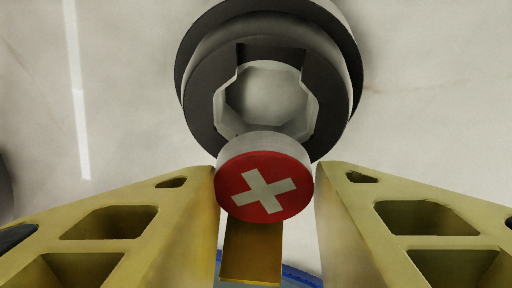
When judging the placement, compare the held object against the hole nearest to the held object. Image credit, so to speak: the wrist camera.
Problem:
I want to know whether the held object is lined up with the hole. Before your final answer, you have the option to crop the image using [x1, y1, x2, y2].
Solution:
[90, 0, 370, 280]
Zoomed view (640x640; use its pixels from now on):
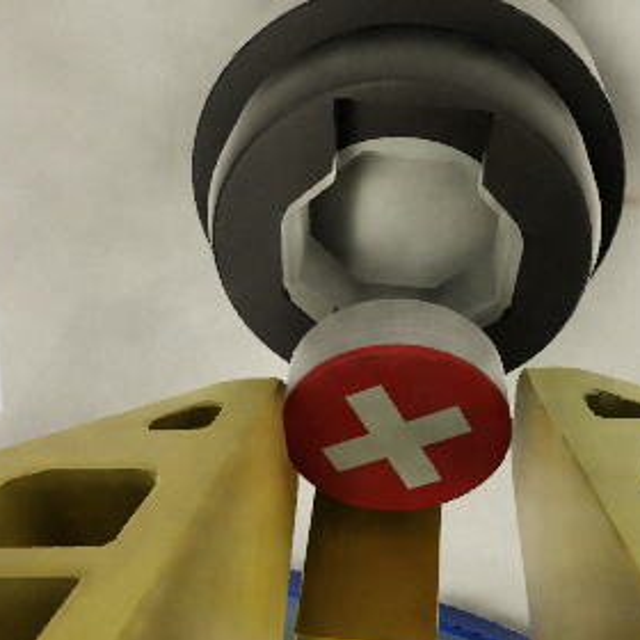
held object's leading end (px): [395, 382]
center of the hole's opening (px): [399, 252]
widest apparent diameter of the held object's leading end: 215 px
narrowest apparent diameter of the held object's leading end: 158 px
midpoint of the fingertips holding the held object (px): [396, 409]
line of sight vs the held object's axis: 42.7°
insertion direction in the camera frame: [0.07, -0.64, 0.76]
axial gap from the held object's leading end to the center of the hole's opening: 11.6 mm
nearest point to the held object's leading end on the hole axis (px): [393, 320]
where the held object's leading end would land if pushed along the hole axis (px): [401, 311]
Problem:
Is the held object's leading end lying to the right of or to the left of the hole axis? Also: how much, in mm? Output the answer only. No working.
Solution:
0.7 mm right
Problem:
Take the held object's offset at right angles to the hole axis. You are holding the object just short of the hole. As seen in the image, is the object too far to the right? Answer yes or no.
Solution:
Yes
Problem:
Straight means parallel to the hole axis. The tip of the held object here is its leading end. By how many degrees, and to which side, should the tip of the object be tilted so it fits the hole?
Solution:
3.0° to the right
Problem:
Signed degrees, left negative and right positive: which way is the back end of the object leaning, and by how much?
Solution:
+3.0°
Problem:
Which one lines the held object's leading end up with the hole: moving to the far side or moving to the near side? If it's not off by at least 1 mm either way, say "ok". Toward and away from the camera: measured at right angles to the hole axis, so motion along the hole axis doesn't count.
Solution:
near side
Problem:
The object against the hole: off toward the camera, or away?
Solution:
away
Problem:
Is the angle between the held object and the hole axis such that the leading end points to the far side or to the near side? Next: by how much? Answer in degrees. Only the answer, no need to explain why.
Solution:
1.8° to the far side
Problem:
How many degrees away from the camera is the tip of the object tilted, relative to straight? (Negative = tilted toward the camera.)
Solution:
1.8°
